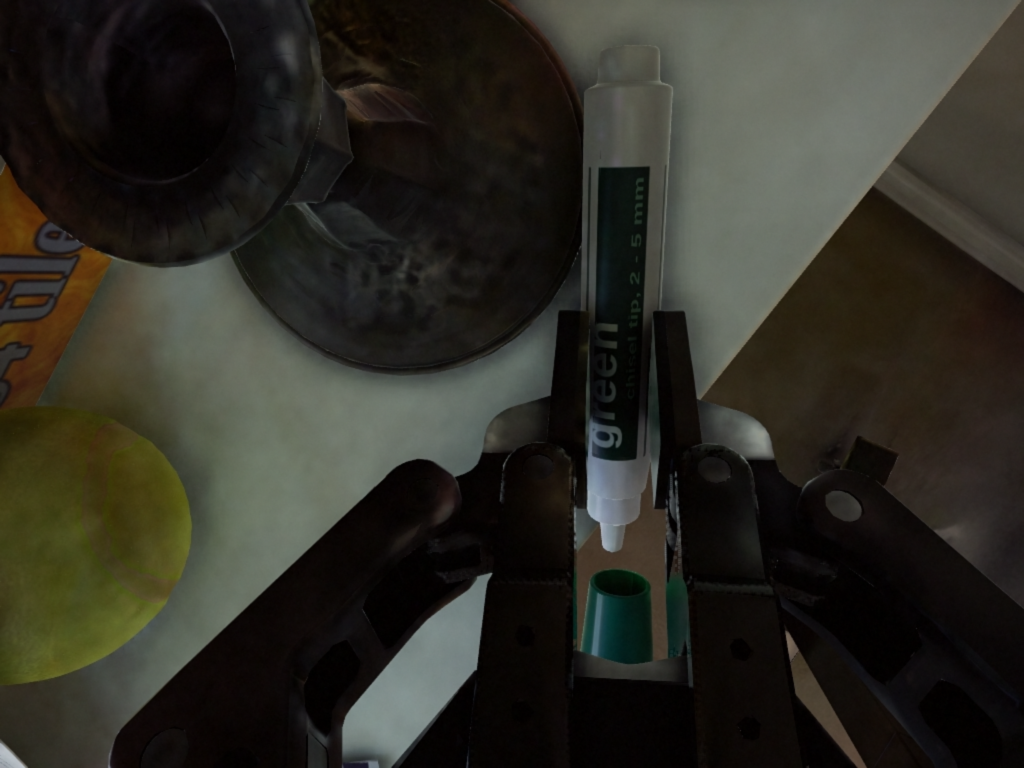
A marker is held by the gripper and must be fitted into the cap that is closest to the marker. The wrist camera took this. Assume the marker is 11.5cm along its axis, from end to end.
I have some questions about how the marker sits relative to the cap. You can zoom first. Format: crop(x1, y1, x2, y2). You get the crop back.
crop(500, 410, 710, 620)
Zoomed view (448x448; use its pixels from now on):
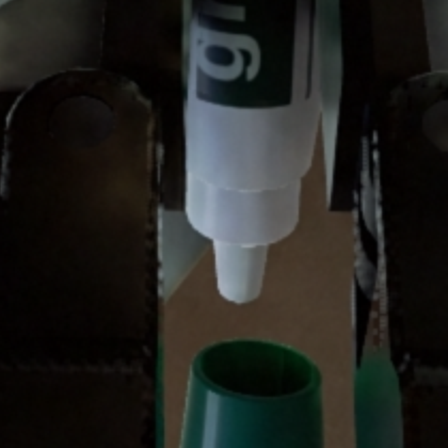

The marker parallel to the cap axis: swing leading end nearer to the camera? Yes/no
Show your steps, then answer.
If it were straight, the marker would be seen about 65° from end-on
It's seen about 54° from end-on
Its back end leans 65 - 54 = 11° nearer to the camera, so its leading end points further from the camera
=> yes

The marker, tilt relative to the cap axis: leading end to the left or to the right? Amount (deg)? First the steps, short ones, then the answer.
Leading end at (238, 303)
30 mm back along its center line: (247, 80)
If it were straight, that would be at (250, 62)
The difference has a component of 2.3 px to the left
At about 8.88 px/mm, that's 2.3 / 8.88 = 0.3 mm
Its back end leans asin(0.3 / 30) = 1° that way, so its leading end points to the right
=> 1° right

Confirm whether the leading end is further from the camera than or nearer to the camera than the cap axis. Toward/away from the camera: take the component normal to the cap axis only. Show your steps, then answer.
Leading end at (238, 303), cap at (256, 368)
Gap along the axis ≈ 5.5 mm
Pushed straight in, it lands at (236, 345)
Its miss has a component of 20.2 px further from the camera
Scale that way ≈ 4.01 px/mm
Offset = 20.2 / 4.01 = 5.0 mm
=> further
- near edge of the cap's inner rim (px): (255, 396)
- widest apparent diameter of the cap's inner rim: 114 px
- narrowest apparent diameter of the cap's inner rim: 54 px
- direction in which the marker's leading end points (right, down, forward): [0.03, 0.93, 0.36]
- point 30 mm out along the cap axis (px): (269, 122)
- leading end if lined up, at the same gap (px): (258, 324)
